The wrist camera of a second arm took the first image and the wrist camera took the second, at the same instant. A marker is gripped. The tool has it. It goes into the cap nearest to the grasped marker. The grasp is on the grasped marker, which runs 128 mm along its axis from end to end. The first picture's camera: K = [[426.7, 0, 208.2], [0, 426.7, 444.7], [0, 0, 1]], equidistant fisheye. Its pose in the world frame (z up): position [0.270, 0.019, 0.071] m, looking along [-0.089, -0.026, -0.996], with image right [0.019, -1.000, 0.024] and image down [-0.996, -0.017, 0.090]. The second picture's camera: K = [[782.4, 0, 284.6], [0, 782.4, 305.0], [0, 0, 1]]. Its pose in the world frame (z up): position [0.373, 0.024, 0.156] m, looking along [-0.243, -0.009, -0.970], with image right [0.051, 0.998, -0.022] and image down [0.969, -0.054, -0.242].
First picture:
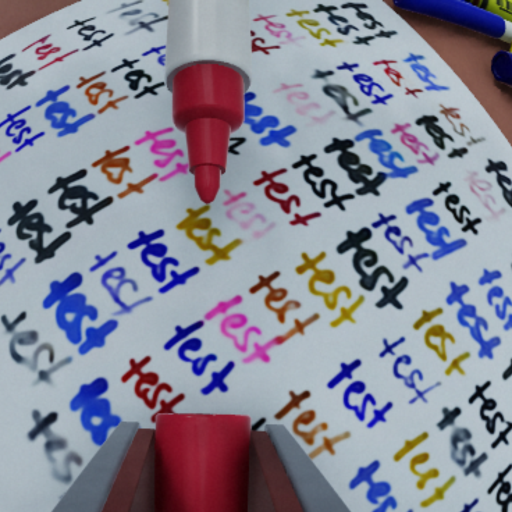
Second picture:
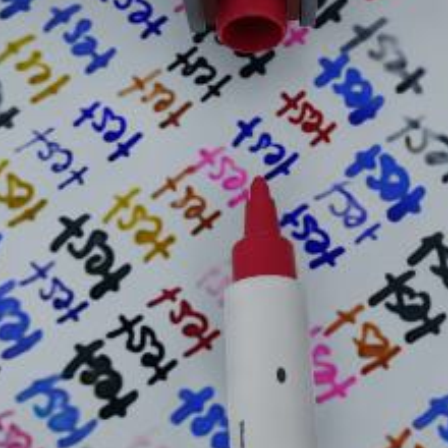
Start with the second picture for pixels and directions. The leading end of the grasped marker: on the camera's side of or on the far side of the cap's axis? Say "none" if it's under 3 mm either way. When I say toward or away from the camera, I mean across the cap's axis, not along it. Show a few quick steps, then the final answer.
The second picture: leading end at (258, 175), cap at (252, 33)
The first picture: leading end at (207, 204), cap at (203, 414)
Let g be the gap along the axis, d the offset away from the second picture's camera, and s the offset to the right in the second picture
s ≈ 0.0 mm
In the second picture it looks 28.5 mm out along the axis: 0.84 g + 0.54 d = 28.5
In the first picture it looks 36.6 mm out along the axis: 1.0 g + 0.01 d = 36.6
Solving: g = 36.6 mm, d = -4.2 mm
Answer: camera's side

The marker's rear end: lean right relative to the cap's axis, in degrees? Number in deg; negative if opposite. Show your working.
Leading end at (258, 175)
50 mm back along its center line: (272, 404)
If it were straight, that would be at (269, 410)
The difference has a component of 2.9 px right
At about 5.17 px/mm, that's 2.9 / 5.17 = 0.6 mm
Its rear end leans asin(0.6 / 50) = 1° that way, so its leading end points left
Answer: 1

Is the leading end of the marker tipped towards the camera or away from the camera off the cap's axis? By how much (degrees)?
8° away
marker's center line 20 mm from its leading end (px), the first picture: (208, 110)
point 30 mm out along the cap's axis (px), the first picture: (206, 247)
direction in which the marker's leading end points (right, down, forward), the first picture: [-0.01, 0.98, 0.22]
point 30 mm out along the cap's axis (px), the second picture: (257, 155)
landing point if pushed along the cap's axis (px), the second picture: (251, 23)
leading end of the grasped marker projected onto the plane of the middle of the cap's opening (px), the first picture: (202, 414)
